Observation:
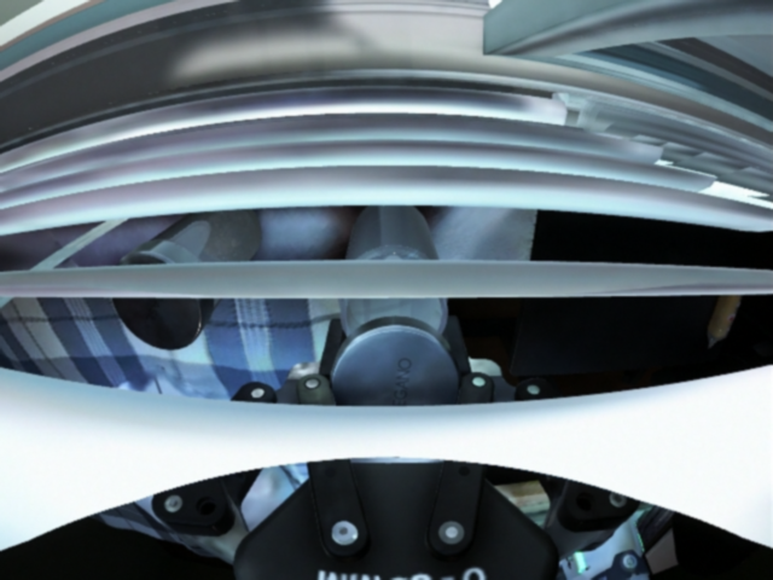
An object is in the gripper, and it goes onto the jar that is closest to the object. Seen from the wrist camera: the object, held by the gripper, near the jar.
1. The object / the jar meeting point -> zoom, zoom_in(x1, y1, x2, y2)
zoom_in(220, 220, 500, 500)
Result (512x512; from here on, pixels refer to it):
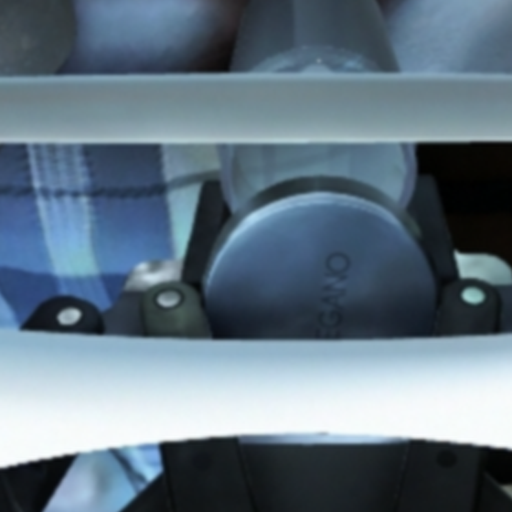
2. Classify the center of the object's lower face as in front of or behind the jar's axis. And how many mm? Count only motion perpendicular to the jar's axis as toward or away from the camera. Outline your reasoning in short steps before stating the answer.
Leading end at [320, 280], jar at [318, 176]
Gap along the axis ≈ 8.0 mm
Pushed straight on, it lands at [319, 256]
Its miss has a component of 79.4 px away from the viewer
Scale that way ≈ 4.08 px/mm
Offset = 79.4 / 4.08 = 19.5 mm
=> 19.5 mm behind
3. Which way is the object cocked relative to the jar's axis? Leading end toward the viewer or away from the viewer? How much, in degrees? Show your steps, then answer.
If it were straight, the object would be seen about 40° from end-on
It's seen about 24° from end-on
Its tail end leans 40 - 24 = 16° toward the viewer, so its leading end points away from the viewer
=> 16° away
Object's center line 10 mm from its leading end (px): [321, 302]
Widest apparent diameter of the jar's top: 198 px
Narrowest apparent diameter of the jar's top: 168 px
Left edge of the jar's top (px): [219, 180]
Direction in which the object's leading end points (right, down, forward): [0.00, -0.21, 0.98]
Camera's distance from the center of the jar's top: 13.8 cm
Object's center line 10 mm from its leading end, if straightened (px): [321, 314]
